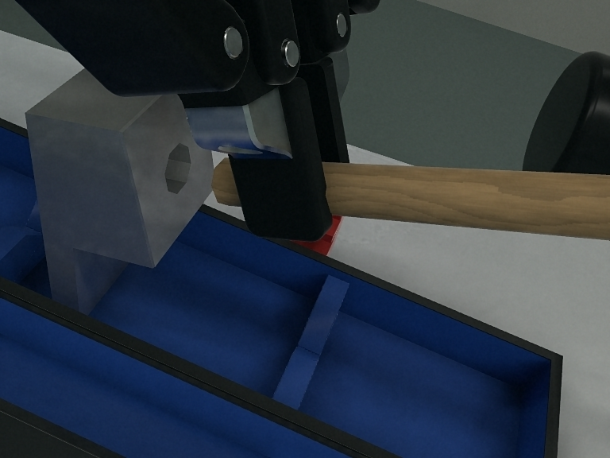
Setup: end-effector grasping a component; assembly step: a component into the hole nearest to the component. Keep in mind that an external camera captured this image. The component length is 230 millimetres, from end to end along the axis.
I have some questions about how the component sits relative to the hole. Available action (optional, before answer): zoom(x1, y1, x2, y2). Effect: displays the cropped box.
zoom(140, 110, 250, 220)
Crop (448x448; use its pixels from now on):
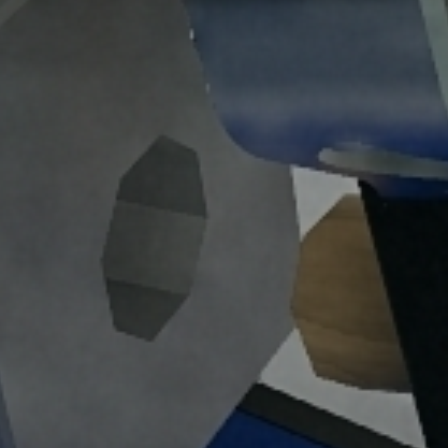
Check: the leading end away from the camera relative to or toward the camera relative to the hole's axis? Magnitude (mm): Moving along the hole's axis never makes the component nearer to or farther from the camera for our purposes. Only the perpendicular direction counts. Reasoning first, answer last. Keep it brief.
Leading end at (342, 292), hole at (156, 239)
Gap along the axis ≈ 12.3 mm
Pushed straight in, it lands at (174, 257)
Its miss has a component of 21.4 px away from the camera
Scale that way ≈ 7.05 px/mm
Offset = 21.4 / 7.05 = 3.0 mm
Answer: 3.0 mm away
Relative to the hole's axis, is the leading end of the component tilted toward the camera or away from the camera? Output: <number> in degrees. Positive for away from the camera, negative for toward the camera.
13
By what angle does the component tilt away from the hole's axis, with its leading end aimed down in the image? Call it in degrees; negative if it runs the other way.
6
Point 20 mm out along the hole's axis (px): (436, 297)
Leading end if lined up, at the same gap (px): (327, 274)
